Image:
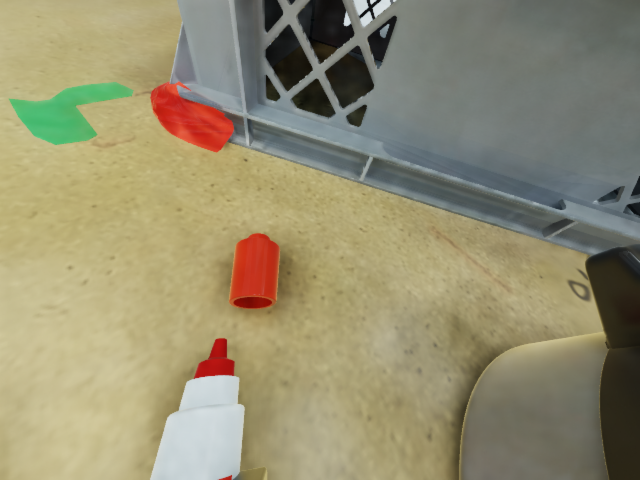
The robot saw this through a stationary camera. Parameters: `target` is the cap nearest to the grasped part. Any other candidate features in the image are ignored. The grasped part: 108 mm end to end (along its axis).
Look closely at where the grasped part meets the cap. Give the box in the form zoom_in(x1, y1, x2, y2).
zoom_in(80, 200, 360, 480)
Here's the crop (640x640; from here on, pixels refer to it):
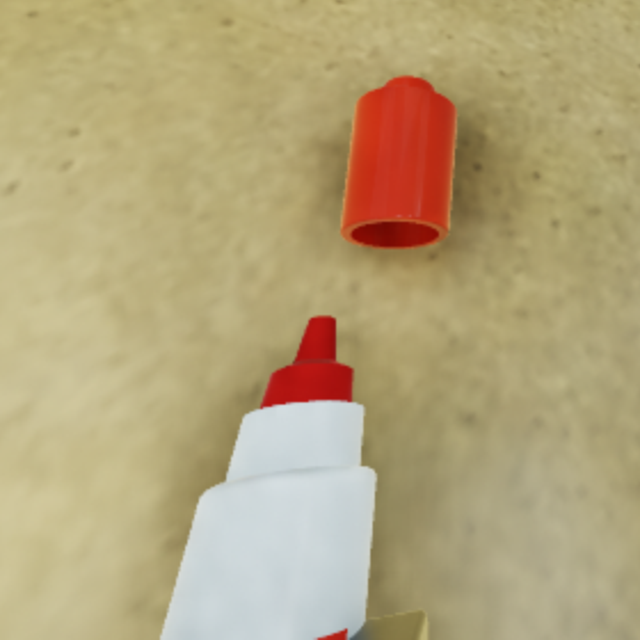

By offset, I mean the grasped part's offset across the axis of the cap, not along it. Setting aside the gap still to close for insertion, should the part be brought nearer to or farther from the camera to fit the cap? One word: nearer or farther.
farther

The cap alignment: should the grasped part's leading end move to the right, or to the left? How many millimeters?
Right, 8.3 mm

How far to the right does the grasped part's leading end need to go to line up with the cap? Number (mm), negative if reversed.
+8.3

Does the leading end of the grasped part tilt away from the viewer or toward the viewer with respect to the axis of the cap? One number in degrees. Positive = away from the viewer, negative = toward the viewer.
+9

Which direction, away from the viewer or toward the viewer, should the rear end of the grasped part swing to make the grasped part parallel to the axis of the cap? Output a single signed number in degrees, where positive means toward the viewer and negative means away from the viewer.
-9

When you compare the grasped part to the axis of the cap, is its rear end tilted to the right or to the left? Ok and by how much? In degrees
0 degrees

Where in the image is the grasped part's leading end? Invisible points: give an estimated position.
(322, 319)

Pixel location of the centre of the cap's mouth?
(395, 235)

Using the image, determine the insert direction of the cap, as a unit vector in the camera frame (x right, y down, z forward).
[-0.08, -0.83, 0.55]

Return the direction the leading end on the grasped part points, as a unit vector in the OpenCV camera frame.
[-0.13, -0.74, 0.66]

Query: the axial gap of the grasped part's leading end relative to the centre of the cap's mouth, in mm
12.8 mm

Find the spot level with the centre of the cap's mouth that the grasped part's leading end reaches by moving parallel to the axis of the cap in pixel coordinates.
(338, 220)
